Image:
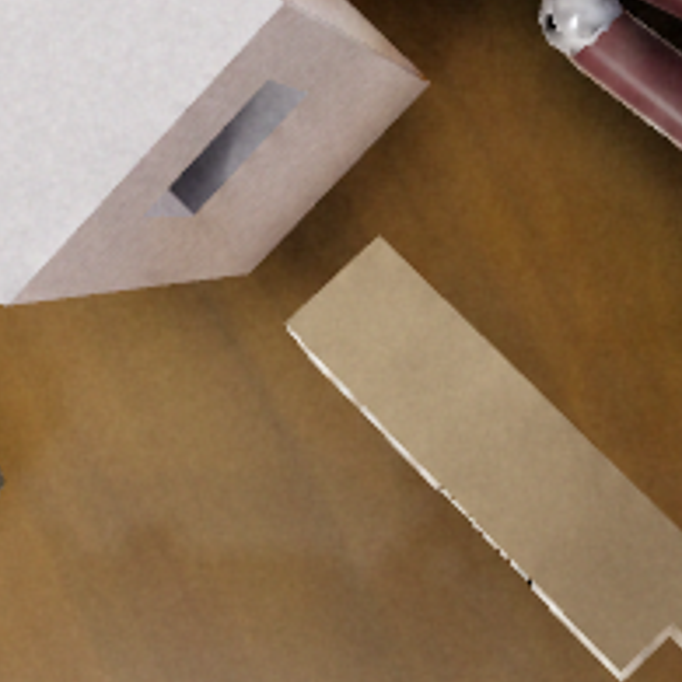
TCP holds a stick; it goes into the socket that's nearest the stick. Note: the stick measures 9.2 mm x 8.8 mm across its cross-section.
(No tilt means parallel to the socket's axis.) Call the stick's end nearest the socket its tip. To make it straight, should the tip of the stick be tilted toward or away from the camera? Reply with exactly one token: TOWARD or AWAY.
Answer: TOWARD

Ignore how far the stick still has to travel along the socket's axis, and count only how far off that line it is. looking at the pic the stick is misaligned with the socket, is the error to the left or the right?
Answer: to the left

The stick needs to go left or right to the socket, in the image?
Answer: Right

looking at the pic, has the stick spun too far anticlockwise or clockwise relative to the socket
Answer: clockwise

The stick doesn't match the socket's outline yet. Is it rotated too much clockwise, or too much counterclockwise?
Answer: It's rotated too much clockwise.

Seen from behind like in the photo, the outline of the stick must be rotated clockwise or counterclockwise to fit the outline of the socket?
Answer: counterclockwise

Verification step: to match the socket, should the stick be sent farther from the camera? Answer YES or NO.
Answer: YES

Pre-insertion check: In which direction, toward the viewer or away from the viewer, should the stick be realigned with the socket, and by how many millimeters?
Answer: Away from the viewer, 6 mm
